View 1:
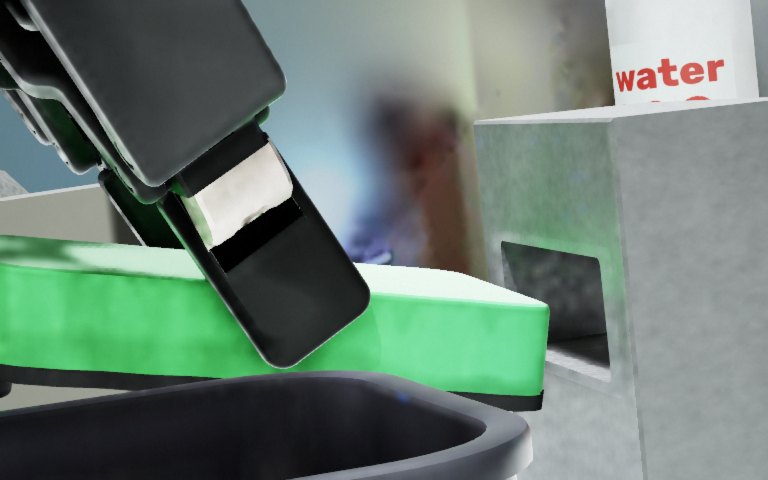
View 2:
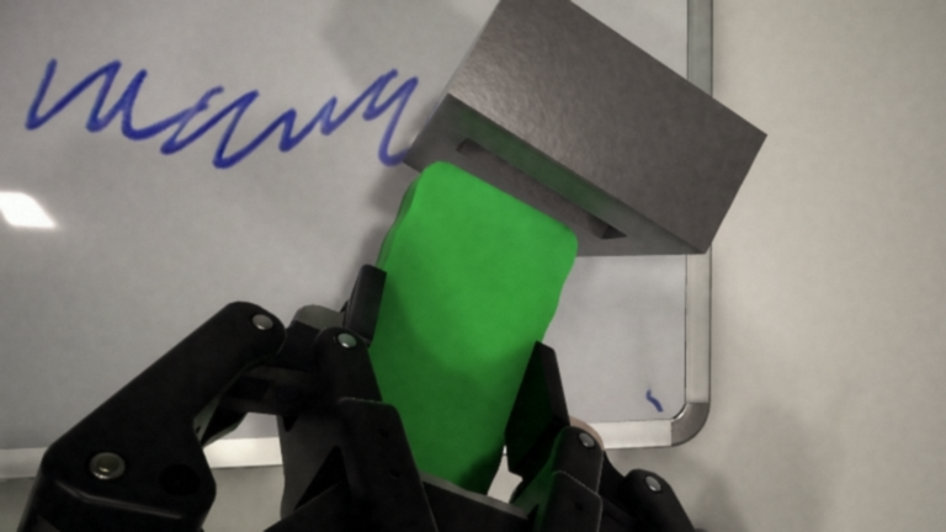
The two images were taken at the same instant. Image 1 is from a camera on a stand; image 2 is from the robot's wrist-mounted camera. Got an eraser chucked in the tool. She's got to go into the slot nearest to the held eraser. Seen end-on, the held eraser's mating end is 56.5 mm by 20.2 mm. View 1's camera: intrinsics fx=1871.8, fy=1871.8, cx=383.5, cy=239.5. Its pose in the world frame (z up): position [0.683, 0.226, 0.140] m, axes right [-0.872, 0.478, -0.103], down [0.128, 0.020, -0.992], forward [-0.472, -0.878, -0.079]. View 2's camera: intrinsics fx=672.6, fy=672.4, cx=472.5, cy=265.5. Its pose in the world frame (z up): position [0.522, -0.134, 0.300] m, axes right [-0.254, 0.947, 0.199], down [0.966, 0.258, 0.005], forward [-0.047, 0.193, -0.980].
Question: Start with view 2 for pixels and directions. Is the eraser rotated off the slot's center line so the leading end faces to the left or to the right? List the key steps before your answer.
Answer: Leading end at (499, 200)
50 mm back along its center line: (442, 343)
If it were straight, that would be at (424, 336)
The difference has a component of 19.3 px to the right
At about 3.23 px/mm, that's 19.3 / 3.23 = 6.0 mm
Its tail end leans asin(6.0 / 50) = 7° that way, so its leading end points to the left
Answer: left
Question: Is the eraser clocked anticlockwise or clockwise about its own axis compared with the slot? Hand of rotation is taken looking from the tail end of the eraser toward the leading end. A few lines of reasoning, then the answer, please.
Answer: Across its leading end, its midline runs from (432, 165) to (563, 233)
Matched to the slot, that would run from (431, 166) to (565, 233)
So it's rolled about 3° clockwise
Answer: clockwise
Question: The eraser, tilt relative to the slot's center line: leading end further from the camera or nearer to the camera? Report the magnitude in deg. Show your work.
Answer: If it were straight, the eraser would be seen about 79° from end-on
It's seen about 68° from end-on
Its tail end leans 79 - 68 = 11° nearer to the camera, so its leading end points further from the camera
Answer: further, 11°
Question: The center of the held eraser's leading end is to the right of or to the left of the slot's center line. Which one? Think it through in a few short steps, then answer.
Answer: Leading end at (499, 200), slot at (539, 192)
Gap along the axis ≈ 7.6 mm
Pushed straight in, it lands at (511, 180)
Its miss has a component of 30.5 px to the left
Scale that way ≈ 3.11 px/mm
Offset = 30.5 / 3.11 = 9.8 mm
Answer: left
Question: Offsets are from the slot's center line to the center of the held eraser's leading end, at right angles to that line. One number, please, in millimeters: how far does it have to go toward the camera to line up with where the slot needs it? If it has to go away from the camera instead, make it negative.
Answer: +4.3 mm
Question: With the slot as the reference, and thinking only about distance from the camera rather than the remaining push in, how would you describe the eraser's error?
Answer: Further from the camera than the target
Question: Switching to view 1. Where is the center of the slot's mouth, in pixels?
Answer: (551, 306)
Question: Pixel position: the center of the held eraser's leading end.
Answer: (503, 337)
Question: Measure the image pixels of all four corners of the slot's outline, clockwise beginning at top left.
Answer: (499, 240), (600, 258), (611, 383), (510, 347)
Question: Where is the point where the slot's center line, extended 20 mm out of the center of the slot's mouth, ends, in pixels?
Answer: (453, 320)
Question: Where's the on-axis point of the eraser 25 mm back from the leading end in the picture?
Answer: (385, 330)
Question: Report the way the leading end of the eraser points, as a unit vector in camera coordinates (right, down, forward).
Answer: [0.94, 0.08, 0.33]
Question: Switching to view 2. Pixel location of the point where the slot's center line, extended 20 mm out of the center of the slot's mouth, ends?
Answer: (509, 246)
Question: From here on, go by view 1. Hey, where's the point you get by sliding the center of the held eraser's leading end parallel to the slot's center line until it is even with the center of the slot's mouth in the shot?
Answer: (539, 332)
